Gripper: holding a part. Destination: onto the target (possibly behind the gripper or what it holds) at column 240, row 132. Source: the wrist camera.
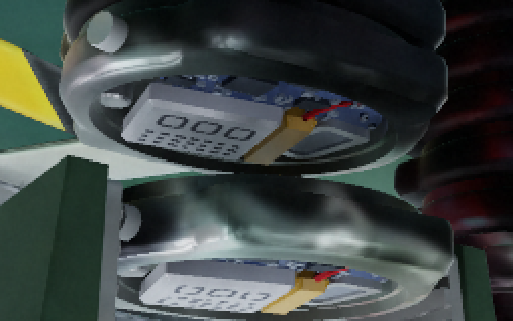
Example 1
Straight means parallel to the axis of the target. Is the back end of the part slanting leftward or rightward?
It slants rightward.
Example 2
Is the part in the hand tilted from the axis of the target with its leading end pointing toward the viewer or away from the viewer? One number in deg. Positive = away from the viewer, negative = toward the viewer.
2.5
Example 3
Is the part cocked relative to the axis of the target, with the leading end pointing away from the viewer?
yes
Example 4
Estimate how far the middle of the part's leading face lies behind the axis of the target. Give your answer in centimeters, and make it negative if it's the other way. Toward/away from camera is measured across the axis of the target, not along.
1.09
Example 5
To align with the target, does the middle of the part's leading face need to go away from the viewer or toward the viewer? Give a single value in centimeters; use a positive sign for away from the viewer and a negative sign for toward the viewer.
-1.09
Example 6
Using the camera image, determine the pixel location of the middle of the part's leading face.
x=261, y=220
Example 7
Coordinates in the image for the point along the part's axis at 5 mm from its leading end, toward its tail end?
x=259, y=258
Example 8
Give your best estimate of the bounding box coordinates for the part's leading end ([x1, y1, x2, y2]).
[93, 168, 426, 259]
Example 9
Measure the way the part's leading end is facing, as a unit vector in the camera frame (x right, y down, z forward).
[0.02, -0.91, 0.42]
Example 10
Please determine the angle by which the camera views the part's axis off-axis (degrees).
74.5
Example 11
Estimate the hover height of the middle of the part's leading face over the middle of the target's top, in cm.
0.82
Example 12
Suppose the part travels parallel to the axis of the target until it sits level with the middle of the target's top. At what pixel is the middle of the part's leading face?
x=266, y=159
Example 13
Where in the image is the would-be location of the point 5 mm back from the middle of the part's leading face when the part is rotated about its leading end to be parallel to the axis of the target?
x=257, y=259
